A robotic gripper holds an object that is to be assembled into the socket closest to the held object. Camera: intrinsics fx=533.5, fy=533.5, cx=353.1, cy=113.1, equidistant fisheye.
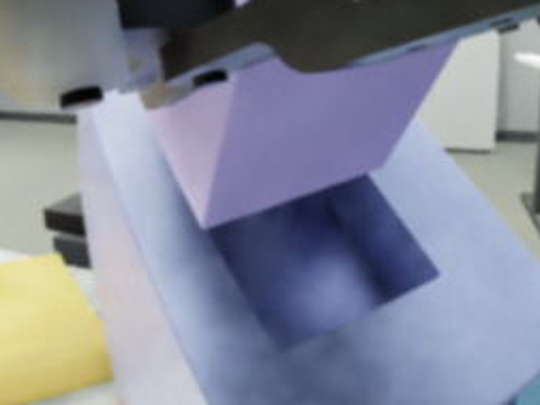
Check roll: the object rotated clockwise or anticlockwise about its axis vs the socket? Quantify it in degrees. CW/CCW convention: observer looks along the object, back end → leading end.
anticlockwise, 1.4°
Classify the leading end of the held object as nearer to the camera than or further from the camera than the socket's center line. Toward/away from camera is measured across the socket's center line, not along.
further
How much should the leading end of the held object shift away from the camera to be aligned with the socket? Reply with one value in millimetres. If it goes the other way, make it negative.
-14.1
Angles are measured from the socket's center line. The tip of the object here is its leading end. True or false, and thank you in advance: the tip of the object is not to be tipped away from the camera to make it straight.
True
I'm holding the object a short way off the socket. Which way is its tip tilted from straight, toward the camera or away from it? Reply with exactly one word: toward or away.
away
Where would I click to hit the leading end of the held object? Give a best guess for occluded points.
[253, 118]
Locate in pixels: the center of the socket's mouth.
[313, 229]
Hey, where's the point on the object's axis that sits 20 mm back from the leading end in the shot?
[271, 60]
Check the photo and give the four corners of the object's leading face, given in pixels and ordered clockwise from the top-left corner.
[125, 66], [293, 39], [386, 169], [198, 232]
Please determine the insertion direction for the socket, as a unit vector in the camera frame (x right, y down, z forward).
[-0.35, 0.72, 0.59]
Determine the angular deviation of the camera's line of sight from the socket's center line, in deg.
40.5°
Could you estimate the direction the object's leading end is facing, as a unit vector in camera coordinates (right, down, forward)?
[-0.33, 0.66, 0.67]
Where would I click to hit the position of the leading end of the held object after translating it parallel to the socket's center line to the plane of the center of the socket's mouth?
[240, 157]
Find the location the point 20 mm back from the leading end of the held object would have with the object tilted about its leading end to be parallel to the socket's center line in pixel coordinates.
[273, 56]
